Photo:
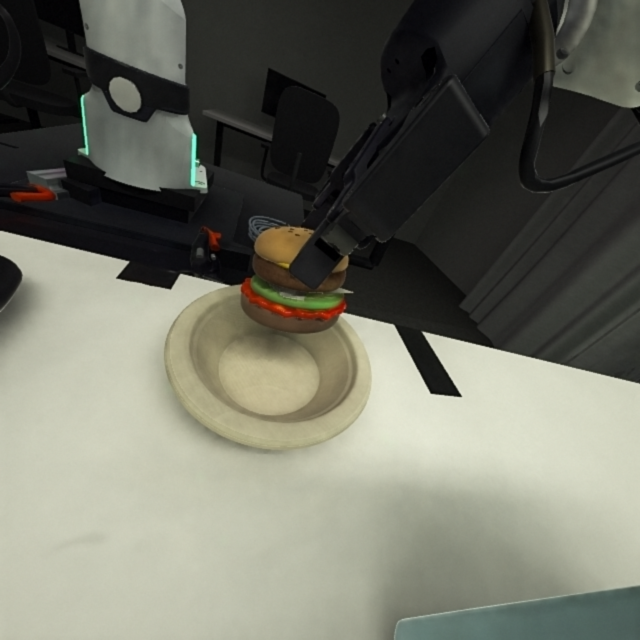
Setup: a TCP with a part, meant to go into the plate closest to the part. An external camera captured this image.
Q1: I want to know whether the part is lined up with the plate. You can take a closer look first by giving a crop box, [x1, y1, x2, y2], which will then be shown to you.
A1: [80, 170, 440, 530]
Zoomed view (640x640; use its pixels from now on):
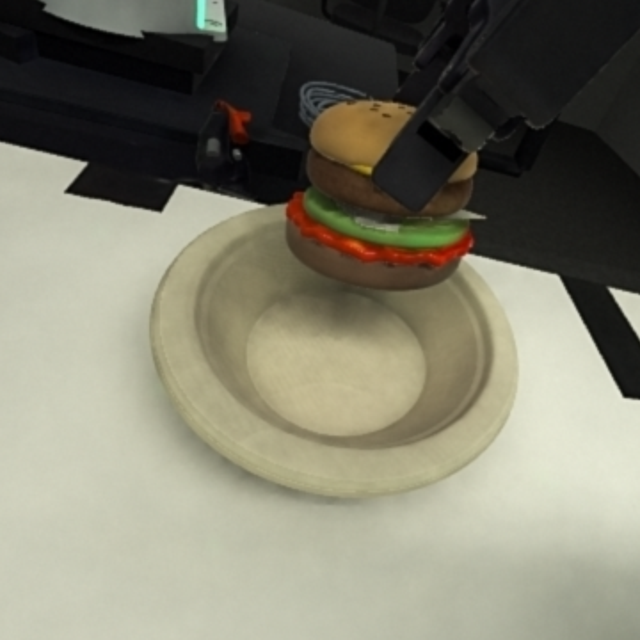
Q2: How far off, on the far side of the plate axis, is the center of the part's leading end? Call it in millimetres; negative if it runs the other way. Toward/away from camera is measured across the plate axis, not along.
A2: 14
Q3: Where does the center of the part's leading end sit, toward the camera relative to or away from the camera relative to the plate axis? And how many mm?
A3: away, 14 mm
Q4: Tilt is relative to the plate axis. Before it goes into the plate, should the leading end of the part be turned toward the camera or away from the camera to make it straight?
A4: away
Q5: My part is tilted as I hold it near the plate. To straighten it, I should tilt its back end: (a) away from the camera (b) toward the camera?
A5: b
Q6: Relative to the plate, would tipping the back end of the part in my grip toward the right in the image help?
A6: Yes
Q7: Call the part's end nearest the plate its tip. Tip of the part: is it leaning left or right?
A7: Right.
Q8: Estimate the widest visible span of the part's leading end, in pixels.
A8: 164 px
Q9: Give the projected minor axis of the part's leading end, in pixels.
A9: 66 px
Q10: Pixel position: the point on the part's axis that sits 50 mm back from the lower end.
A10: (392, 140)
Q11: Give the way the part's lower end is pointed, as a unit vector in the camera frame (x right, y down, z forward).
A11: [-0.19, 0.89, 0.41]
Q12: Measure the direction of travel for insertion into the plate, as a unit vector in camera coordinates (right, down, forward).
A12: [-0.33, 0.75, 0.58]
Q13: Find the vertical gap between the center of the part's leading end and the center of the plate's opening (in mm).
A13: 21 mm
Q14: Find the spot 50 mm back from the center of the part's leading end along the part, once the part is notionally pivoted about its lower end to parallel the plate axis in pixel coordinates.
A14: (408, 152)
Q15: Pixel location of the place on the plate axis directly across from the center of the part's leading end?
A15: (371, 273)
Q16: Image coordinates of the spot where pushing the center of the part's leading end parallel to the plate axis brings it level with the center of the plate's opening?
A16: (361, 288)
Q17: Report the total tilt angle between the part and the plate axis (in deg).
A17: 15°
